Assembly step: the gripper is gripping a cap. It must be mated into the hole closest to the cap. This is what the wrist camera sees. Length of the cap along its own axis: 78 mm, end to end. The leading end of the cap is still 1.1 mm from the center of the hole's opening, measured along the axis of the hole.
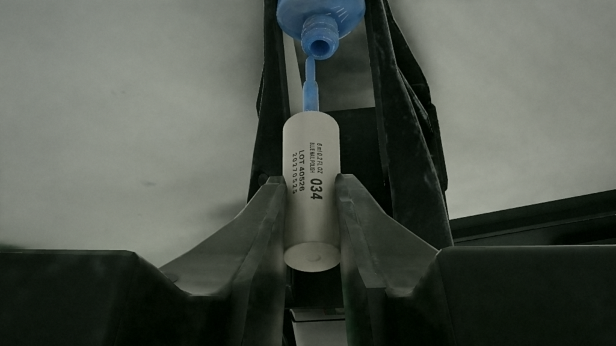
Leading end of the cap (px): [310, 57]
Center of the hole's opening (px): [319, 47]
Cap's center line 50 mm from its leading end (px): [311, 171]
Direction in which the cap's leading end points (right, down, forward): [0.00, -0.77, 0.63]
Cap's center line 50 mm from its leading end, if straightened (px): [308, 175]
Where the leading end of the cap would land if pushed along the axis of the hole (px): [310, 55]
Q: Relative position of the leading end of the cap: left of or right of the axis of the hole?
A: Left
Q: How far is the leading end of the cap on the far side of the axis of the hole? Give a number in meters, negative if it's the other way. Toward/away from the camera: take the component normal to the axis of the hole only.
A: +0.0034
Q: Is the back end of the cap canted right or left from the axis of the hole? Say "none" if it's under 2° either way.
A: none
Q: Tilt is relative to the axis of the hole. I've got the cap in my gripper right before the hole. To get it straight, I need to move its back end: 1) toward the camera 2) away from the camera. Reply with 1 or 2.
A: 2
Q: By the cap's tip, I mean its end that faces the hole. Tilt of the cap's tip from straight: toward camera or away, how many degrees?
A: Away, 1.8°
